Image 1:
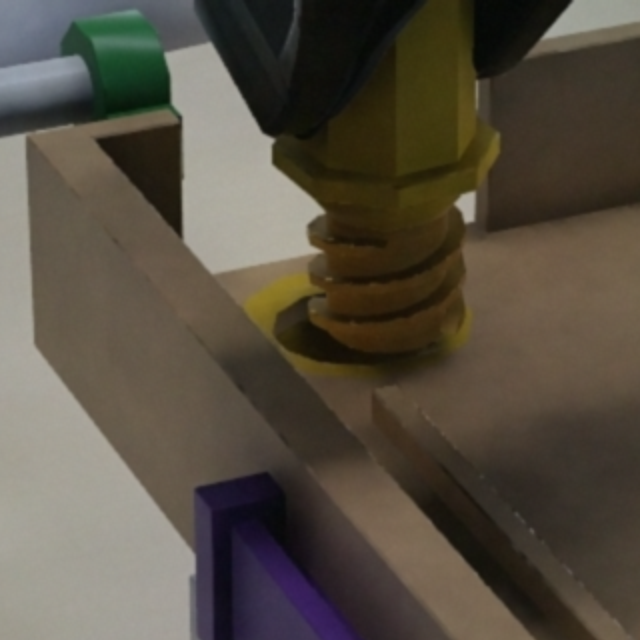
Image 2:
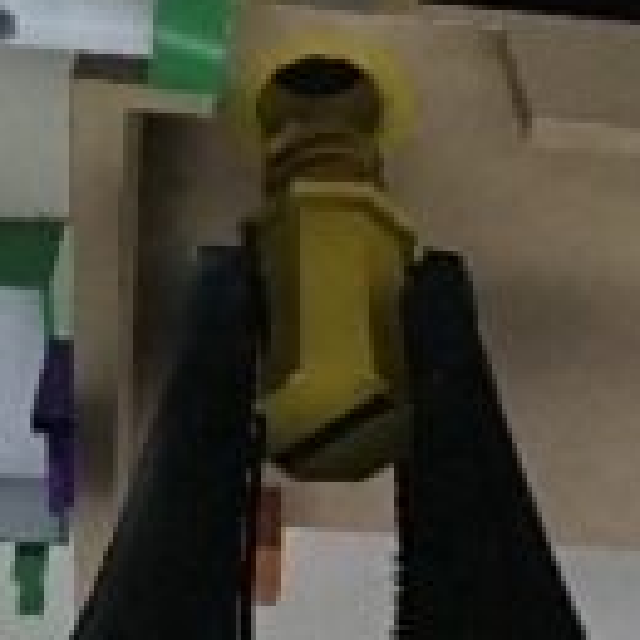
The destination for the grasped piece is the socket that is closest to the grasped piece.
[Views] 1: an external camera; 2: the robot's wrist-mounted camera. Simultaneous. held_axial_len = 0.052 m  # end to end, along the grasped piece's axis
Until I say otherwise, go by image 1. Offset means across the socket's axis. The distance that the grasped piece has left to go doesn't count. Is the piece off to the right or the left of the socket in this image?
The right

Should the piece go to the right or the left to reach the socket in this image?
The left

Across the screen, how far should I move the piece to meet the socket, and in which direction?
3.6 mm to the left

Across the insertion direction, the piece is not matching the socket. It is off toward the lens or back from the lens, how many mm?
Toward the lens, 5.2 mm.
